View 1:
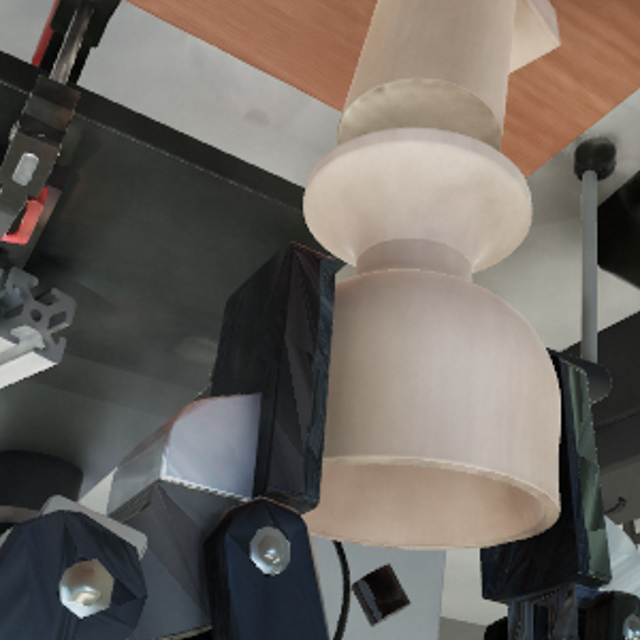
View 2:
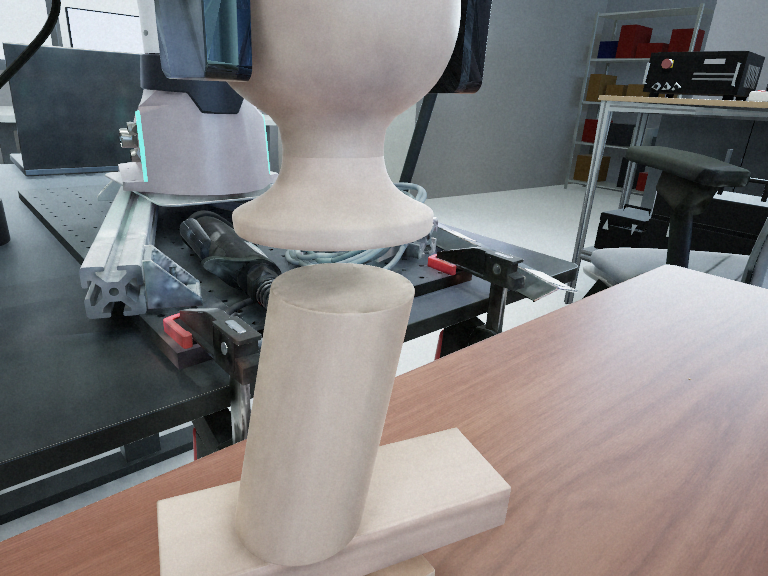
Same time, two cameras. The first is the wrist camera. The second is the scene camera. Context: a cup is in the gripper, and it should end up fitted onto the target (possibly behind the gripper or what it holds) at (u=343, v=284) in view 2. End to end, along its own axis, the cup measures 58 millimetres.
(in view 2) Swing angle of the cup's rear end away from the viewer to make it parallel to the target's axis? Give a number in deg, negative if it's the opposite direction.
-3
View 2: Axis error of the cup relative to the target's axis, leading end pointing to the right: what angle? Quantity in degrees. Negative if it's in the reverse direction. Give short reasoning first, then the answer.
Leading end at (335, 229)
30 mm back along its center line: (331, 76)
If it were straight, that would be at (338, 76)
The difference has a component of 6.5 px to the left
At about 5.22 px/mm, that's 6.5 / 5.22 = 1.2 mm
Its rear end leans asin(1.2 / 30) = 2° that way, so its leading end points to the right
Answer: 2
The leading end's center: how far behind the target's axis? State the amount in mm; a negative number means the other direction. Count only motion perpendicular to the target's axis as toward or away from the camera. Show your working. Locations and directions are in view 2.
View 2: leading end at (335, 229), target at (343, 284)
View 1: leading end at (417, 201), target at (418, 144)
Let g be the gap along the axis, d the offset away from view 2's camera, and s the offset to the right in view 2
s ≈ -2.1 mm
In view 2 it looks 11.6 mm out along the axis: 0.94 g + 0.35 d = 11.6
In view 1 it looks -0.2 mm across the axis (right is positive): -0.96 d - 0.29 s = -0.2
Solving: g = 12.0 mm, d = 0.8 mm
Answer: 0.8
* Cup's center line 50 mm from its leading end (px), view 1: (403, 463)
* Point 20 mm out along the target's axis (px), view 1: (418, 227)
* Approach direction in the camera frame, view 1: [0.03, -0.83, 0.55]
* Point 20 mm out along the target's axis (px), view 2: (345, 193)
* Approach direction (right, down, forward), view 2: [-0.06, 0.93, 0.36]
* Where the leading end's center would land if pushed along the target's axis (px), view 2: (333, 282)
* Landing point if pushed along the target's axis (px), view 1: (418, 152)
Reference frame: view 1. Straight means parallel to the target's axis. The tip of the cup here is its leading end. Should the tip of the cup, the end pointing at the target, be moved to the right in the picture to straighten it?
No
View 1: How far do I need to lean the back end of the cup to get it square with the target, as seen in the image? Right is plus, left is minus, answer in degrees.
2°
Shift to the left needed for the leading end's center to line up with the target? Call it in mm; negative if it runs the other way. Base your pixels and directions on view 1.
-0.2
